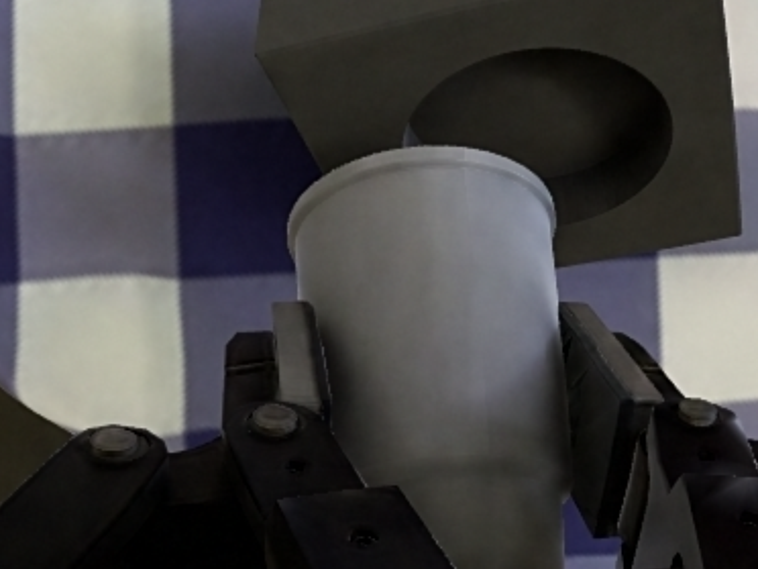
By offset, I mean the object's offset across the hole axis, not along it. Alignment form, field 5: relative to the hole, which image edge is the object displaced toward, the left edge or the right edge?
Left edge
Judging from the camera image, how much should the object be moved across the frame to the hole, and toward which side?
21.1 mm toward the right
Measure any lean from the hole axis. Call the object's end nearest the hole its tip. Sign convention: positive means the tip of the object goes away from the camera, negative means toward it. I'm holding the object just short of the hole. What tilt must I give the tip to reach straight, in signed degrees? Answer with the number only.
4
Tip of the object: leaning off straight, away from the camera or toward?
Toward
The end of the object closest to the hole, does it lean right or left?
It leans left.
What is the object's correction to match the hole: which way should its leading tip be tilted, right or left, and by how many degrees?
Right, 4 degrees
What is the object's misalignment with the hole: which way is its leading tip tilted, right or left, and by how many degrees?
Left, 4 degrees
